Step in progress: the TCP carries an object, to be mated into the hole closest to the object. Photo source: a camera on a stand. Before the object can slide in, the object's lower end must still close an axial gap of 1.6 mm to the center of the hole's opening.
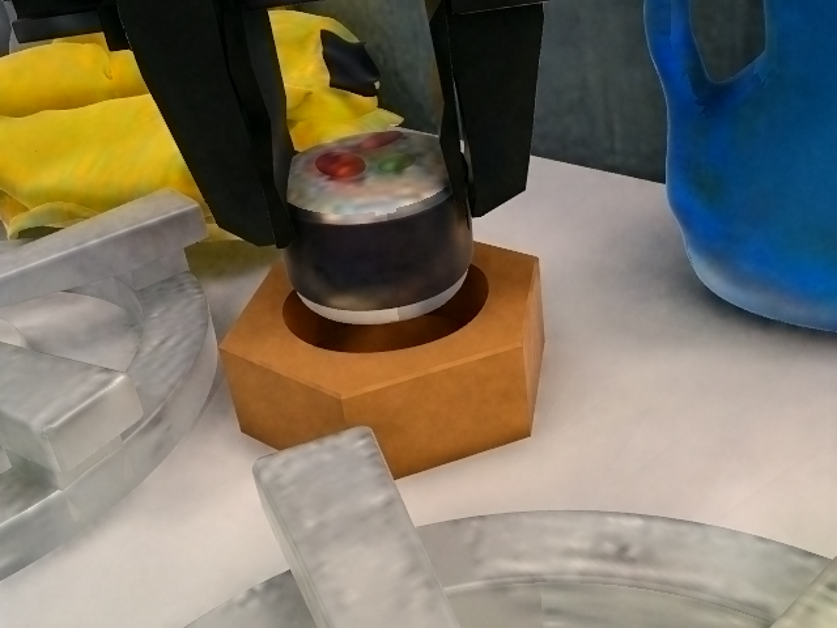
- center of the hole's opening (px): [384, 298]
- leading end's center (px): [382, 281]
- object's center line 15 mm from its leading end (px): [370, 209]
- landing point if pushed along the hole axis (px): [383, 289]

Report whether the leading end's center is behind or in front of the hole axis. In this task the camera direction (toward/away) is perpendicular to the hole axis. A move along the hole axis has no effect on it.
behind

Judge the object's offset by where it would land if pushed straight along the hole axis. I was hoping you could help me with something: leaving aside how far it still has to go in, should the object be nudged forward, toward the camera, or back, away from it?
forward

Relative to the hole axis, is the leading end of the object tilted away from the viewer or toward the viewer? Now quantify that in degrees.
4 degrees away

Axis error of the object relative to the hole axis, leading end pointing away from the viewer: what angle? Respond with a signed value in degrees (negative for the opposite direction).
4
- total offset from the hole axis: 3.3 mm
